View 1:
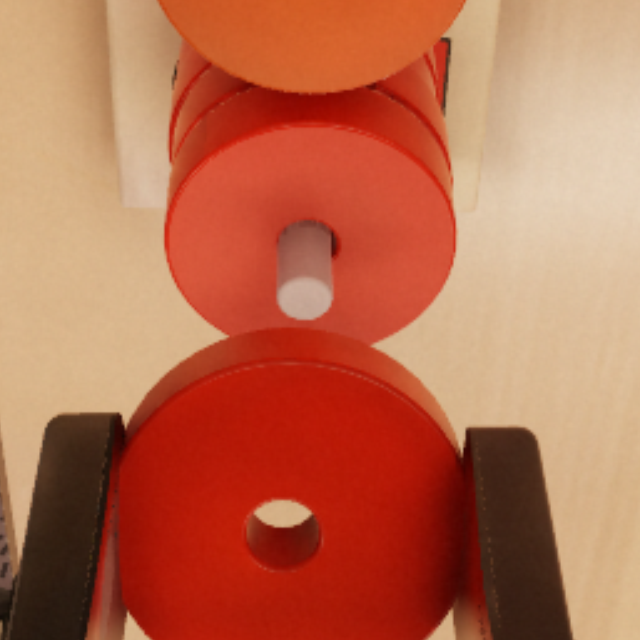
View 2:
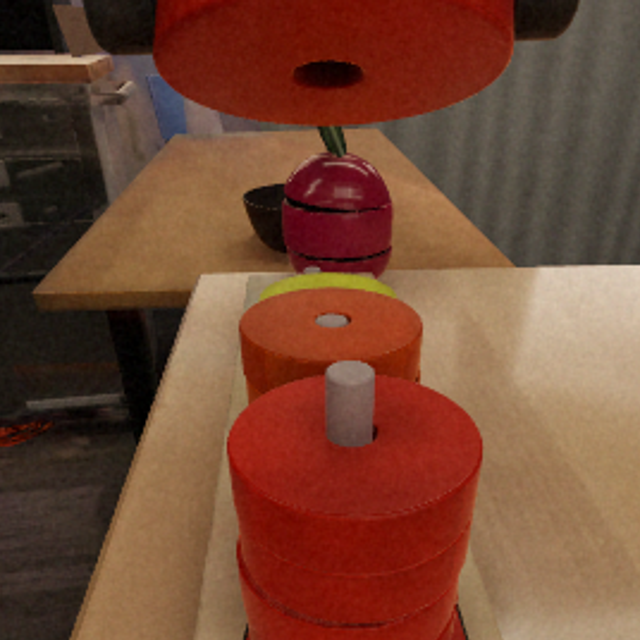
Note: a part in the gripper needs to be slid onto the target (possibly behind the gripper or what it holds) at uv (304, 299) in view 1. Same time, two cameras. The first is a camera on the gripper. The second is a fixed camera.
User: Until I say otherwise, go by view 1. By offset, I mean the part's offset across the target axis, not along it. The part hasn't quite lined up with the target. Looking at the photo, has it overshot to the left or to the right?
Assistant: It has overshot to the left.

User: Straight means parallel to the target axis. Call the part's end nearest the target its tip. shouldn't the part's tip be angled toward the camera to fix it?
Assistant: yes

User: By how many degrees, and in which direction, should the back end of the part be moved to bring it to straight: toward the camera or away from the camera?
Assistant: 22°, away from the camera

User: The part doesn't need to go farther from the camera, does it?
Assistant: Yes, it does.

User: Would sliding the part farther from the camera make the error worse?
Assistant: No
